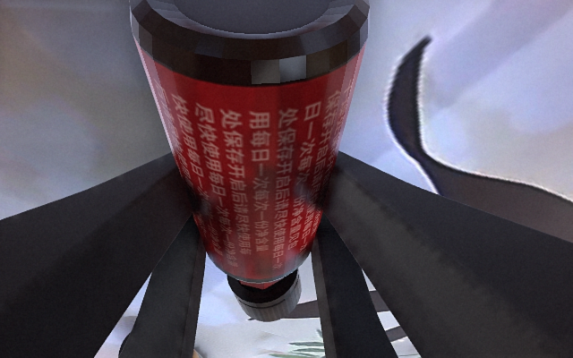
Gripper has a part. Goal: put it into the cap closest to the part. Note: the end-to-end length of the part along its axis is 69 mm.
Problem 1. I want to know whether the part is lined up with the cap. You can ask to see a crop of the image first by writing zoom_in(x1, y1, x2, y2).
zoom_in(180, 100, 400, 320)
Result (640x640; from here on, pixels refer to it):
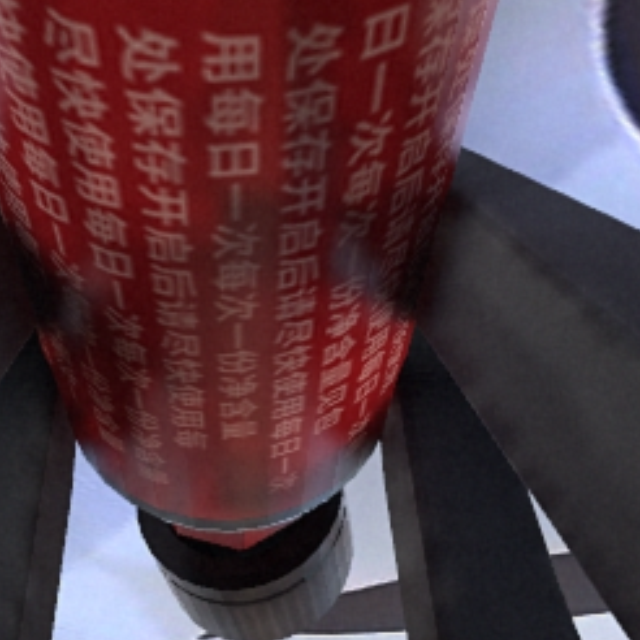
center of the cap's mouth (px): (236, 480)
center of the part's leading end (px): (233, 466)
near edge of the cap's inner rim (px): (261, 552)
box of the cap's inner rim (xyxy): [157, 411, 315, 557]
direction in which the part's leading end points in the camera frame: [-0.05, 0.60, 0.80]
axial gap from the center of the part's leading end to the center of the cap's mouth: 3.3 mm
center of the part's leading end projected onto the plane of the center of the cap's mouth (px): (238, 483)
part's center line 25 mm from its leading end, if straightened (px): (176, 297)
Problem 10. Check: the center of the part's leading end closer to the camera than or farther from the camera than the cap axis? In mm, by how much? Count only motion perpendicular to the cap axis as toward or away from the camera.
0.4 mm closer
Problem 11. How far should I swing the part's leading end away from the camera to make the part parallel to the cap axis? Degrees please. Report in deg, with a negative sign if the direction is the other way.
-8
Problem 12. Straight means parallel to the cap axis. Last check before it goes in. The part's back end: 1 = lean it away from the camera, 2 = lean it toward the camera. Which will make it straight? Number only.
1
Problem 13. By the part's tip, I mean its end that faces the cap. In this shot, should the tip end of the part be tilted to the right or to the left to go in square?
It should be tilted to the right.
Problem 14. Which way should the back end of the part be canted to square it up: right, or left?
It should be canted left.
